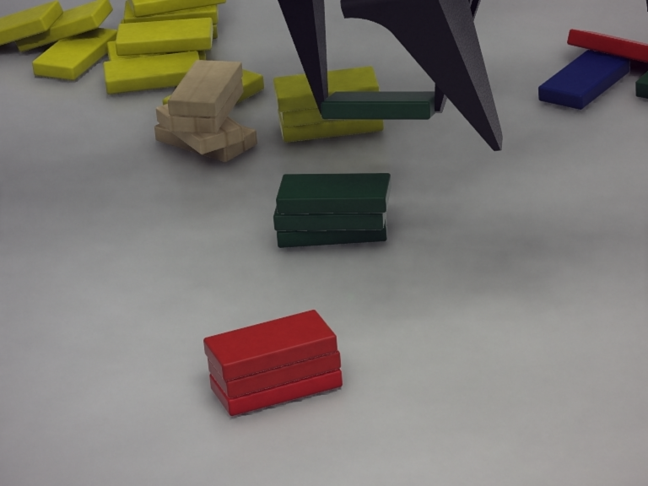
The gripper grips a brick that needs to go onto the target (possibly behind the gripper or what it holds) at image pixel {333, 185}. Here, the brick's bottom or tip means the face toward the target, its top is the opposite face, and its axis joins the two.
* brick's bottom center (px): [381, 114]
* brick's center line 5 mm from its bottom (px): [381, 101]
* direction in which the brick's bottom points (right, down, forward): [0.05, 0.97, 0.24]
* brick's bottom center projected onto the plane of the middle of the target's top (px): [386, 176]

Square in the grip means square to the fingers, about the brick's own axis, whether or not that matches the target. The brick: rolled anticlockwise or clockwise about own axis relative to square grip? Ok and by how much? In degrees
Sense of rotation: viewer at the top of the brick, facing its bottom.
7.5° clockwise

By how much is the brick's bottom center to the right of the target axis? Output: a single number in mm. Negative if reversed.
20

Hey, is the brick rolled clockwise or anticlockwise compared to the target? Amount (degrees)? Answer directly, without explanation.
7.0° clockwise

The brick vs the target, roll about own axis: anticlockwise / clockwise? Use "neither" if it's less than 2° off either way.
clockwise

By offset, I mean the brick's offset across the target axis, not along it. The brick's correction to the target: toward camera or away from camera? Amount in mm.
Toward camera, 4 mm.

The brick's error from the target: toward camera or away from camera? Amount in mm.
Away from camera, 4 mm.

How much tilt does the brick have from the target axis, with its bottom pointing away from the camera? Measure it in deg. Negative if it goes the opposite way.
-14.3

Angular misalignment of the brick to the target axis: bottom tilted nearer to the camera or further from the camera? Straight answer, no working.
nearer

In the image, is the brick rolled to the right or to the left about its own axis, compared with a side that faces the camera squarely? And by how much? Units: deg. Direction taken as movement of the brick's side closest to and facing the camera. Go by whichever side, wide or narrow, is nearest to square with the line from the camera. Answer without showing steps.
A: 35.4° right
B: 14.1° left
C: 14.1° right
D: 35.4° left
B

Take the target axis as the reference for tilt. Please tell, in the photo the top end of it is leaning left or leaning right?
right

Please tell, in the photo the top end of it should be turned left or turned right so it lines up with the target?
left
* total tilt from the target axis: 14.4°
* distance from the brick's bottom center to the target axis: 21 mm
